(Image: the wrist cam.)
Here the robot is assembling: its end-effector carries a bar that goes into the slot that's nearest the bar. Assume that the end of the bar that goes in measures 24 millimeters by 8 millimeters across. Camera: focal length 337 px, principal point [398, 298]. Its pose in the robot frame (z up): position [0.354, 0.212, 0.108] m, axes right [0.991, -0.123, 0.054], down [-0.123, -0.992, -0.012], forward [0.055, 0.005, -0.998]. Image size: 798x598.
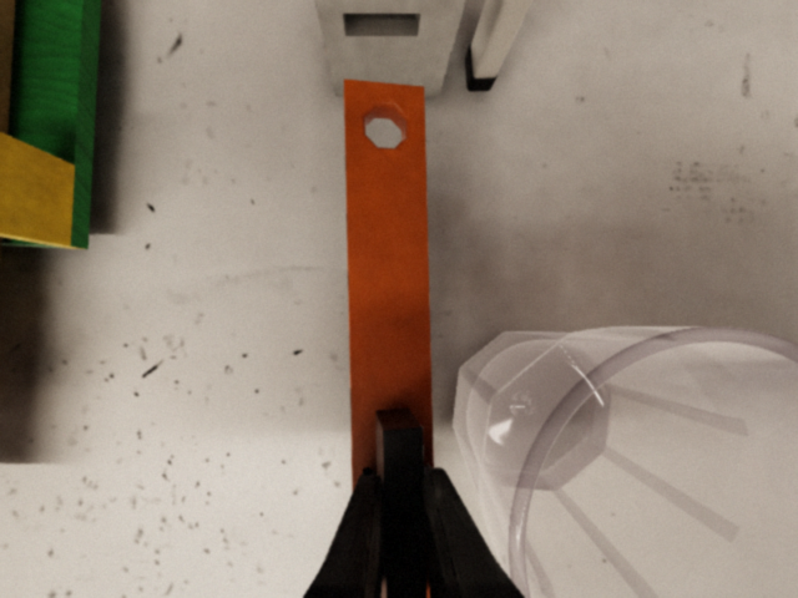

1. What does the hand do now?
Roll the bar 7.3° counterclockwise, as seen from its back end. Move the bar 9.5 mm to the far side. Then slide it straight in.

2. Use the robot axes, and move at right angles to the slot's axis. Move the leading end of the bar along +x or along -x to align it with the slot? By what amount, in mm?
0.6 mm +x

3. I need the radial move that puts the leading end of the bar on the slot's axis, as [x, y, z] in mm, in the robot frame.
[0.6, -0.1, -9.5]

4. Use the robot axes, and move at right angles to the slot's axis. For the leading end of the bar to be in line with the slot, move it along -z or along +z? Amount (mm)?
9.5 mm -z

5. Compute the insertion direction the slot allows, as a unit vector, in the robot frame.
[0.08, 1.00, 0.00]

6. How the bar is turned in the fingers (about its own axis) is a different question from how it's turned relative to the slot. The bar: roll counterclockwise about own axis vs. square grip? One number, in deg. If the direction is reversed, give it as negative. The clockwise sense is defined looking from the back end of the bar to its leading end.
-8.4
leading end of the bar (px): [383, 90]
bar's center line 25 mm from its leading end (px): [385, 171]
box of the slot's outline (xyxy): [342, 13, 420, 36]
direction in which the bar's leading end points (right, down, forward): [-0.02, -1.00, 0.01]
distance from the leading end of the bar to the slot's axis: 9.5 mm
